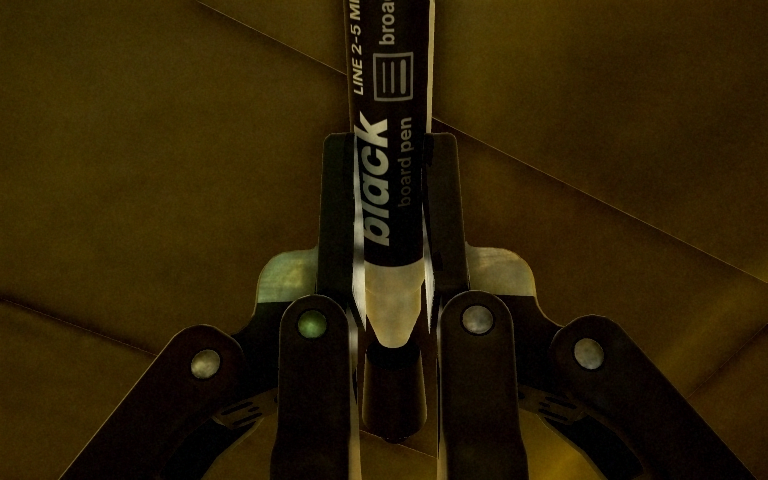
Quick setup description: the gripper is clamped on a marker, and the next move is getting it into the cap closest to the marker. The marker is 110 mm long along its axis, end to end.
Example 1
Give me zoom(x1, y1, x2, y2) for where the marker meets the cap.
zoom(240, 120, 490, 370)
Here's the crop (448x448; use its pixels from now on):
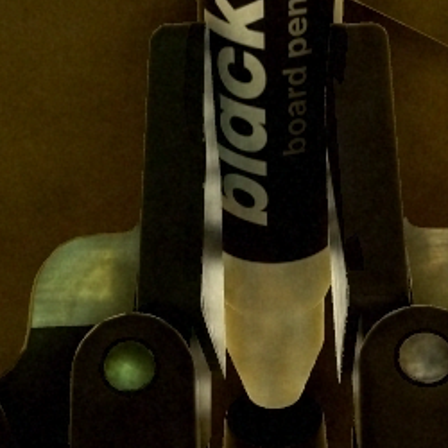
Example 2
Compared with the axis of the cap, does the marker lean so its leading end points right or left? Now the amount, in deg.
0°
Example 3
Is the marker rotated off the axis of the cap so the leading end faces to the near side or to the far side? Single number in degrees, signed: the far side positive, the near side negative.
1
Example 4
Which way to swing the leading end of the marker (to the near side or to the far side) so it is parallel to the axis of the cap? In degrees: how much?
1° to the near side
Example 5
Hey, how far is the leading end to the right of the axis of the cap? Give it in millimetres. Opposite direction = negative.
0
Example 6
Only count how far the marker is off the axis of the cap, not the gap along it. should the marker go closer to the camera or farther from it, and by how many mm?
farther from the camera, 2 mm
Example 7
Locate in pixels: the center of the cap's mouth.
(274, 417)
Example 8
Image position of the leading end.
(274, 390)
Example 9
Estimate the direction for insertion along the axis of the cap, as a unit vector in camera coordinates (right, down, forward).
[0.02, 0.87, 0.50]
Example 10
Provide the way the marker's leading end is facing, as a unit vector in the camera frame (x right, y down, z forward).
[0.02, 0.86, 0.52]
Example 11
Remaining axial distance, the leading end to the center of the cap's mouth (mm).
7 mm
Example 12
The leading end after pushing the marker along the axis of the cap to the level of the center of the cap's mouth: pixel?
(275, 427)
